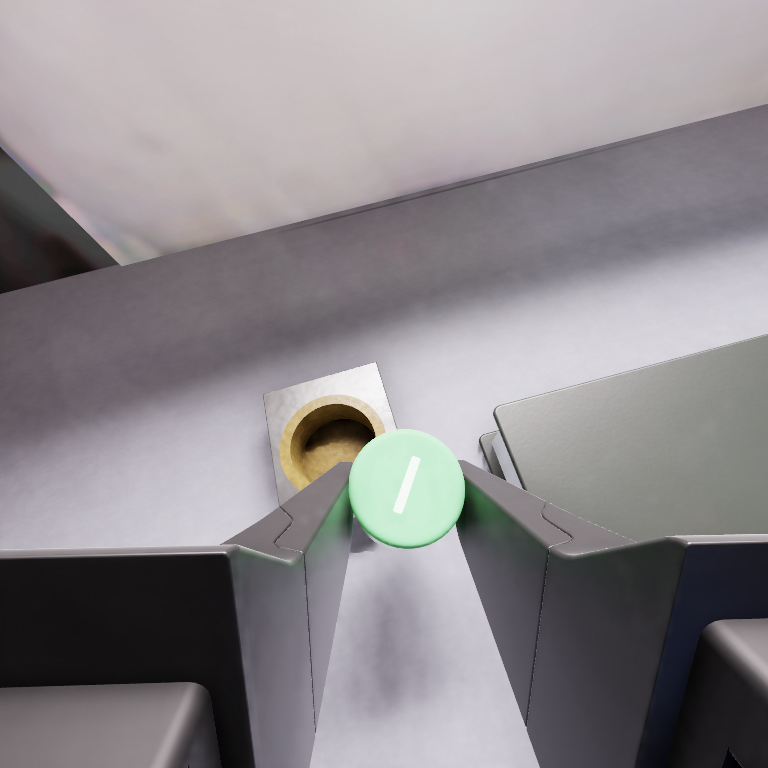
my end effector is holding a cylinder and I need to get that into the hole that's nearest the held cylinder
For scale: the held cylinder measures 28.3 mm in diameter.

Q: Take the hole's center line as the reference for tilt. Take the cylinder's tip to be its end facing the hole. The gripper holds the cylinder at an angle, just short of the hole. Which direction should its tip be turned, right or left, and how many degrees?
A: Right, 5.5 degrees
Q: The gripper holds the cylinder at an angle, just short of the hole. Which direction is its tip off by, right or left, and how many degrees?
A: Left, 5.5 degrees
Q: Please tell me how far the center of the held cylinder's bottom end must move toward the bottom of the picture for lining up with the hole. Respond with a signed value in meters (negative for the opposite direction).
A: -0.023
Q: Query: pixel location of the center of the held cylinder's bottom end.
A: (400, 500)
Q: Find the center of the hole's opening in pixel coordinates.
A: (332, 443)
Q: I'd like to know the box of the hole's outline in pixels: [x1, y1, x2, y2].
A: [290, 403, 376, 487]
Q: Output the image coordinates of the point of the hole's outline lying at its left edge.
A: (290, 444)
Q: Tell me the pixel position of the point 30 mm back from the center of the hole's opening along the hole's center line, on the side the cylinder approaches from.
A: (313, 414)
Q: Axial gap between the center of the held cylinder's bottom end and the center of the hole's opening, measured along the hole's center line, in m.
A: 0.015 m
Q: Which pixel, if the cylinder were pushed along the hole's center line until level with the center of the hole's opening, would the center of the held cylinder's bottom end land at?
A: (402, 507)
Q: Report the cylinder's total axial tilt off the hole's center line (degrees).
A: 5.7 degrees
